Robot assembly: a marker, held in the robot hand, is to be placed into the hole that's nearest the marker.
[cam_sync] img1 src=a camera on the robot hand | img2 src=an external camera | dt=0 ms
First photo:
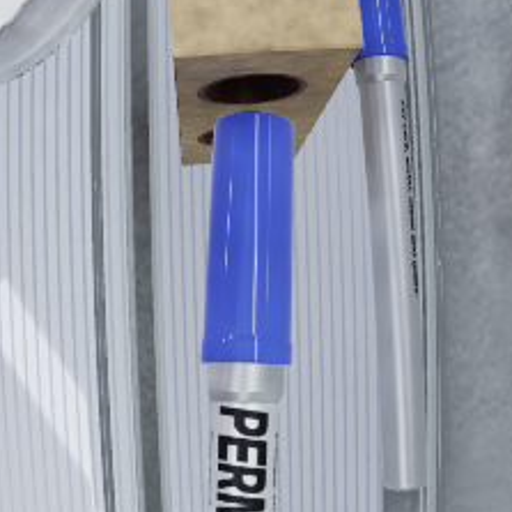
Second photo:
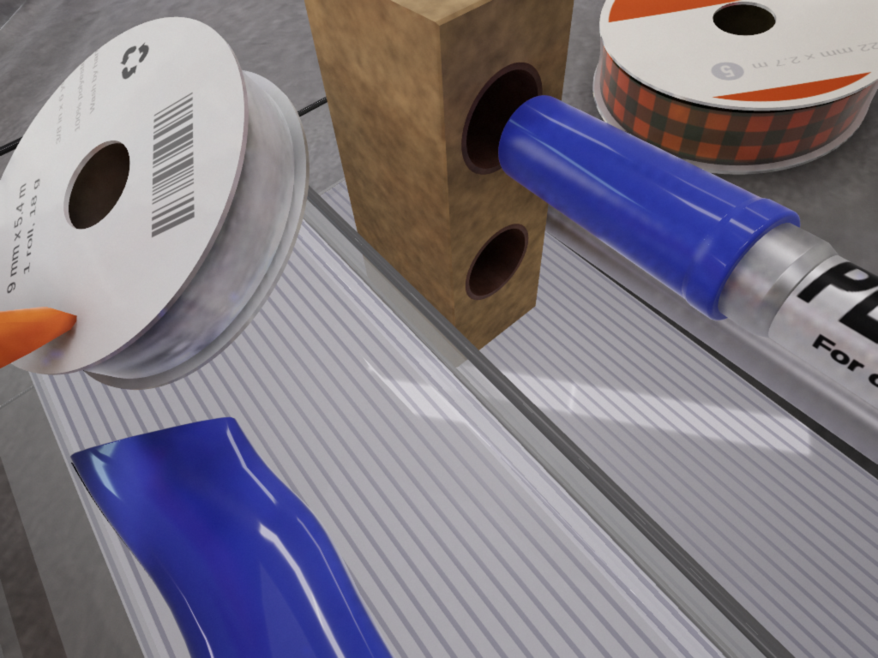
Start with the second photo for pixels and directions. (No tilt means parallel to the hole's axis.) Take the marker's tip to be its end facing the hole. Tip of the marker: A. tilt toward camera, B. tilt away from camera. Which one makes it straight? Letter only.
A
